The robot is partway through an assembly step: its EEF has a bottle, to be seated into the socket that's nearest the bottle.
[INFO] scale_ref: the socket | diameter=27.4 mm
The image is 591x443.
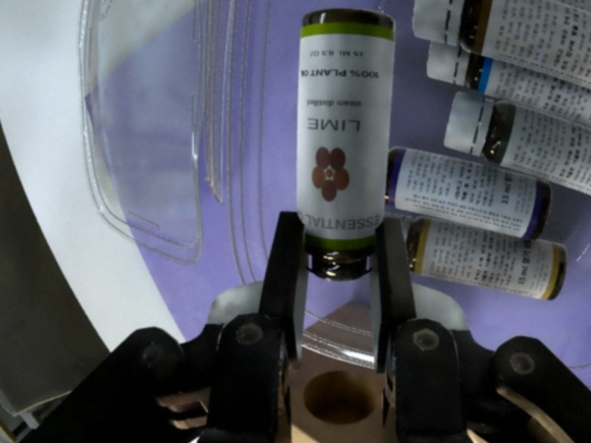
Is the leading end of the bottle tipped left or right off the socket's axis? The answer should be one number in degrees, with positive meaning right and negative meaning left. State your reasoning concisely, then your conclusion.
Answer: Leading end at (338, 268)
50 mm back along its center line: (345, 91)
If it were straight, that would be at (346, 91)
The difference has a component of 1.5 px left
At about 3.96 px/mm, that's 1.5 / 3.96 = 0.4 mm
Its tail end leans asin(0.4 / 50) = 0° that way
Answer: 0
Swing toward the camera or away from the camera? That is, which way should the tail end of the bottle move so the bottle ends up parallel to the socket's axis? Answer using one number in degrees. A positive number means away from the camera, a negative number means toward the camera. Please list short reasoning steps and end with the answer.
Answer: If it were straight, the bottle would be seen about 62° from end-on
It's seen about 64° from end-on
Its tail end leans 64 - 62 = 2° away from the camera, so its leading end points toward the camera
Answer: -2
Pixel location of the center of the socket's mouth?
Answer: (340, 395)
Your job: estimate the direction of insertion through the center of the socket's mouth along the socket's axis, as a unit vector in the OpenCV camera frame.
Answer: [-0.06, 0.90, 0.43]
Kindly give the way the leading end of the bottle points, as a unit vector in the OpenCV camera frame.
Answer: [-0.05, 0.91, 0.40]
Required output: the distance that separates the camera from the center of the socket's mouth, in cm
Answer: 14.4 cm
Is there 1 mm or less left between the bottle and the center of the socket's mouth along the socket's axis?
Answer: no
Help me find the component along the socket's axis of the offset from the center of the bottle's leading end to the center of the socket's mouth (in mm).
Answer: 52.0 mm
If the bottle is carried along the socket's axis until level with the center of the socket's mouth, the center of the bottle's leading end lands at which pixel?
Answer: (336, 394)
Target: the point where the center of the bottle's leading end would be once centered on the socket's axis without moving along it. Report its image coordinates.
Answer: (344, 270)
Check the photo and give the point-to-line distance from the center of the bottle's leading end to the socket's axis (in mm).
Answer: 1.7 mm
